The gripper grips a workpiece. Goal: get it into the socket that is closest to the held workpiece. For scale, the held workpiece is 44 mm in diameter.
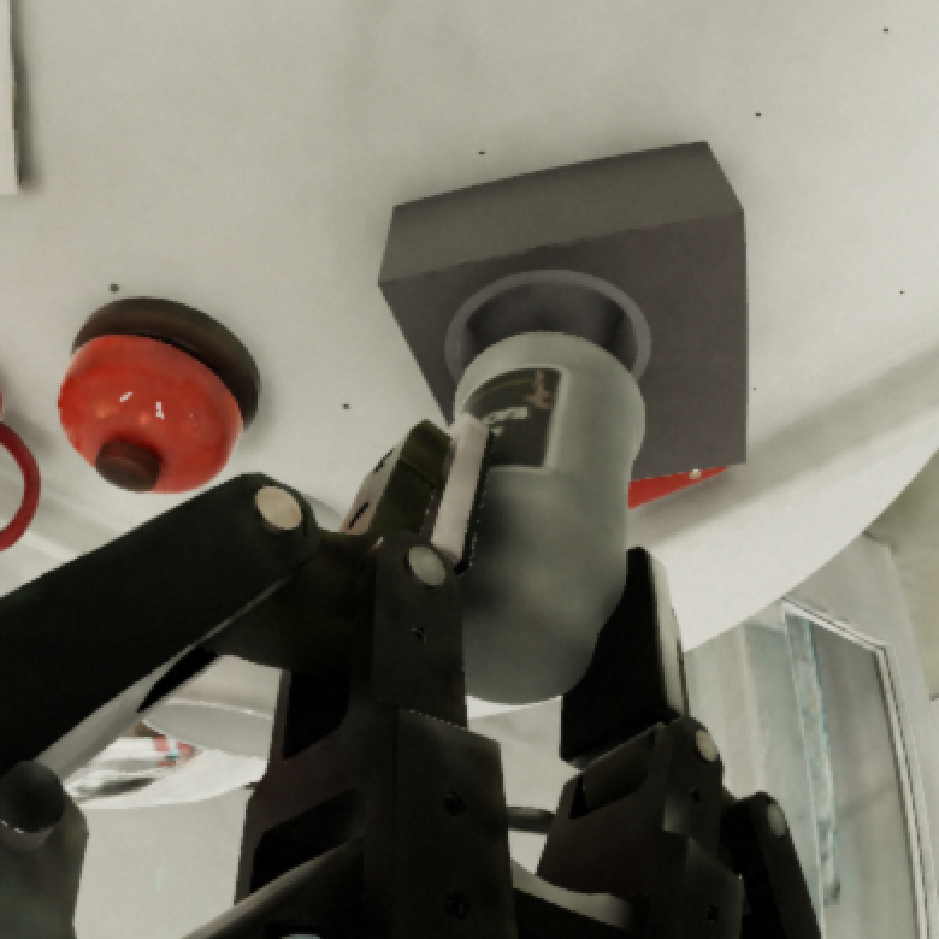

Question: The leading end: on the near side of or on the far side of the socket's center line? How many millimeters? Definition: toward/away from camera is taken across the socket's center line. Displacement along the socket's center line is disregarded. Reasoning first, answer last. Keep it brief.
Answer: Leading end at x=549, y=415, socket at x=548, y=353
Gap along the axis ≈ 20.6 mm
Pushed straight in, it lands at x=545, y=354
Its miss has a component of 1.1 px to the far side
Scale that way ≈ 2.91 px/mm
Offset = 1.1 / 2.91 = 0.4 mm
So: 0.4 mm to the far side

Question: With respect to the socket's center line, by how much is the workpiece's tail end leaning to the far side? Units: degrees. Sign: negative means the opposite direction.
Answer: -15

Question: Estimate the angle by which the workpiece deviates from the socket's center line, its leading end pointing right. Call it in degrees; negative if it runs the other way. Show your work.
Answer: Leading end at x=549, y=415
50 mm back along its center line: x=518, y=570
If it were straight, that would be at x=559, y=612
The difference has a component of 37.8 px left
At about 5.46 px/mm, that's 37.8 / 5.46 = 6.9 mm
Its tail end leans asin(6.9 / 50) = 8° that way, so its leading end points right
So: 8

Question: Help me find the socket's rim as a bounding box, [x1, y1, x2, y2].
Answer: [458, 281, 637, 413]

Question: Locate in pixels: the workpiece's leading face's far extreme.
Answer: x=551, y=489

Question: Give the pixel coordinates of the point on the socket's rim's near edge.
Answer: x=543, y=281

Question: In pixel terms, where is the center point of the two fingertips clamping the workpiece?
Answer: x=533, y=520

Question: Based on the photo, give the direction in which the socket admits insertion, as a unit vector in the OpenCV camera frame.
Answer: [0.04, -0.81, 0.59]

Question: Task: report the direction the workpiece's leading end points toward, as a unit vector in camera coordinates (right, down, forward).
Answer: [0.21, -0.63, 0.75]
